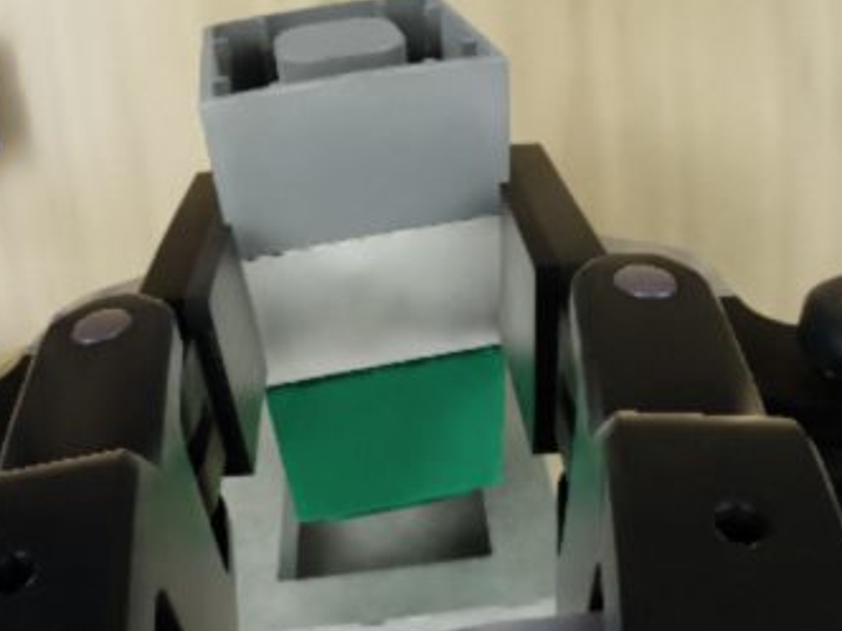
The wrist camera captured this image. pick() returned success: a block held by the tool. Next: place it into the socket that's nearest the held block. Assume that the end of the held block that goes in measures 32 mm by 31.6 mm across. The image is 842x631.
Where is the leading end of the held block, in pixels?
[385, 451]
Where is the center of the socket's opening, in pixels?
[381, 486]
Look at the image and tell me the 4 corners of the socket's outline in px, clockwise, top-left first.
[287, 429], [470, 402], [495, 555], [277, 582]
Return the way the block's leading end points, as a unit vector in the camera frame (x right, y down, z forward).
[0.11, 0.71, 0.70]
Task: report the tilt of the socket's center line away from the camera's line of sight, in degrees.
41
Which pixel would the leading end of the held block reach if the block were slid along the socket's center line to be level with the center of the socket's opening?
[392, 477]
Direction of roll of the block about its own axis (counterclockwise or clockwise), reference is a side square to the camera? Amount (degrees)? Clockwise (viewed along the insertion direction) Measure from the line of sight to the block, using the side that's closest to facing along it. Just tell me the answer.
6 degrees counterclockwise
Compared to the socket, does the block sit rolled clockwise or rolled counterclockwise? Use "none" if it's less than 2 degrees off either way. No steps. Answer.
Counterclockwise
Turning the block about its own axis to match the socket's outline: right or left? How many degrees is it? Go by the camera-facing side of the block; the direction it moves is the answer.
9 degrees left
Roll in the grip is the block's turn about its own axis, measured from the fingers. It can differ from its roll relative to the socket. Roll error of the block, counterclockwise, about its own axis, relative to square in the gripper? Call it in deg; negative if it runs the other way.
9
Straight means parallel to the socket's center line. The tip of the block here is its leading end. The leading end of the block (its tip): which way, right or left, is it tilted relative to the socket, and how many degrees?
Left, 5°
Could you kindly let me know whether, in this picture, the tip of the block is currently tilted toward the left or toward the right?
The tip is tilted toward the left.
